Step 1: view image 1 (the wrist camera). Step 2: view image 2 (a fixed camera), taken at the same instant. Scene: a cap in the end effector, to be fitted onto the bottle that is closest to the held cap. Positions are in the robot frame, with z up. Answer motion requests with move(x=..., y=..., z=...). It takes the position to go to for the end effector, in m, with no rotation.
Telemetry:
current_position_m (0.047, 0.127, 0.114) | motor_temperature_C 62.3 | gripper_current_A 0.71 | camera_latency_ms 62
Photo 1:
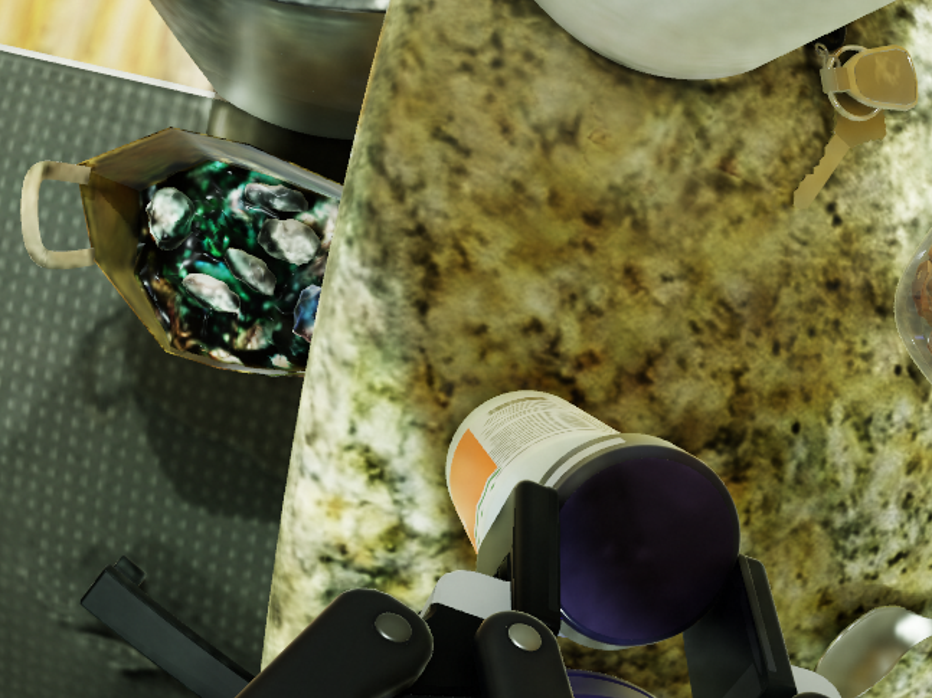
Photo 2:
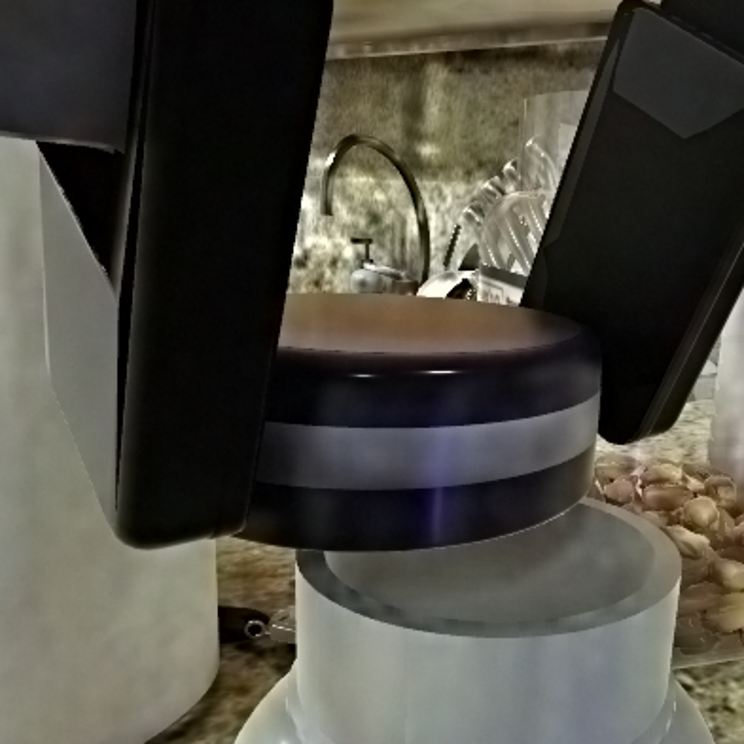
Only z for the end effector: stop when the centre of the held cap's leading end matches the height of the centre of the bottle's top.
move(x=0.047, y=0.127, z=0.108)
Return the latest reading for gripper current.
0.71 A
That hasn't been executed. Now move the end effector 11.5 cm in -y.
move(x=0.047, y=0.012, z=0.114)
